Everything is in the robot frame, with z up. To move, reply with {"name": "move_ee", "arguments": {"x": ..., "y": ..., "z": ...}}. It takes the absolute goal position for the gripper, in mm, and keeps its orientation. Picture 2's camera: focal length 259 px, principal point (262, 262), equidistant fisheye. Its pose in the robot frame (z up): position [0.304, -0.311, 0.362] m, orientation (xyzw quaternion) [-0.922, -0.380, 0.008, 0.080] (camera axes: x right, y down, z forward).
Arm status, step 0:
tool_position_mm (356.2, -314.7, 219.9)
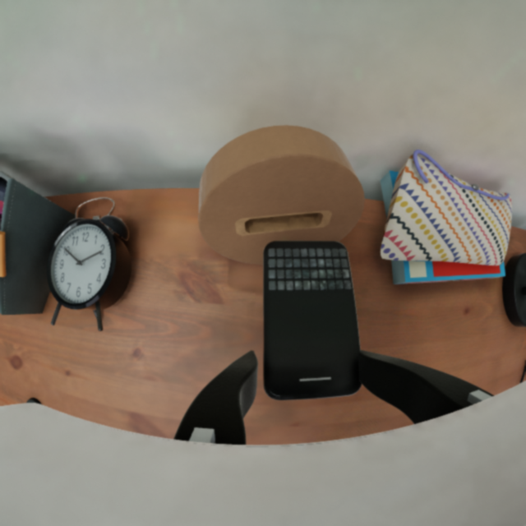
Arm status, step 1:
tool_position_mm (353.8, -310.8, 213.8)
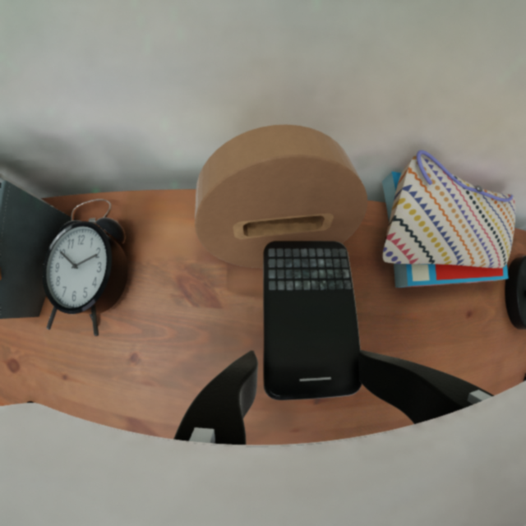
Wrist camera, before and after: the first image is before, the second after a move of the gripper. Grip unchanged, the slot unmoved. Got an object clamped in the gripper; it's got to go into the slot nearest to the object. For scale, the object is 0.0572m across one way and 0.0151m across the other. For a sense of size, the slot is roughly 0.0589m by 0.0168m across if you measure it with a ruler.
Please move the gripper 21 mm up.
{"name": "move_ee", "arguments": {"x": 353.8, "y": -310.8, "z": 234.8}}

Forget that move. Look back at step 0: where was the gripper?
(356.2, -314.7, 219.9)

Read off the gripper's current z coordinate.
213.8 mm
